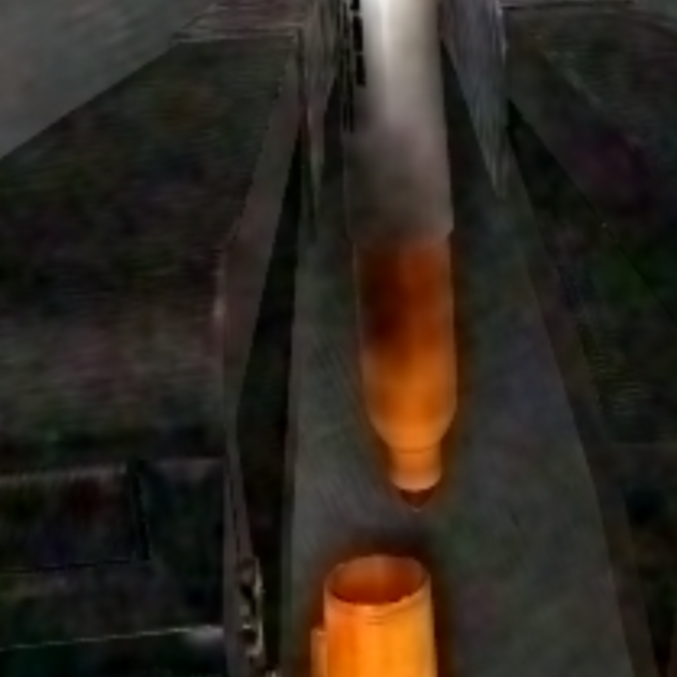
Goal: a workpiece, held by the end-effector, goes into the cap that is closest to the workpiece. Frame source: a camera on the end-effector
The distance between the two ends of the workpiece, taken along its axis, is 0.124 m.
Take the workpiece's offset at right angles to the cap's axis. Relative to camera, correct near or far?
Far

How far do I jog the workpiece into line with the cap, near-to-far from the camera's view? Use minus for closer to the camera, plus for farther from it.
+1.5 mm

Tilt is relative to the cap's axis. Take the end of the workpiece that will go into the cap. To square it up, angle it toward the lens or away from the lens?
Toward the lens

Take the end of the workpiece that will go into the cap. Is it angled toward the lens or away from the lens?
Away from the lens

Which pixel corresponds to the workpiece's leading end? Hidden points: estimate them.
[417, 508]

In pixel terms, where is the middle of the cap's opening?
[376, 578]

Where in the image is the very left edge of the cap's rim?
[330, 582]

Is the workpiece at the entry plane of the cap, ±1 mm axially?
no

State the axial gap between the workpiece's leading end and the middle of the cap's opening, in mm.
8.9

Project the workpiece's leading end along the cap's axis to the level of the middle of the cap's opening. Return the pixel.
[422, 581]

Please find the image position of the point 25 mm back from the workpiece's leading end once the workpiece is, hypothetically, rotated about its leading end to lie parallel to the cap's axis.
[405, 305]

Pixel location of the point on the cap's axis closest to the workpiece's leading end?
[372, 506]
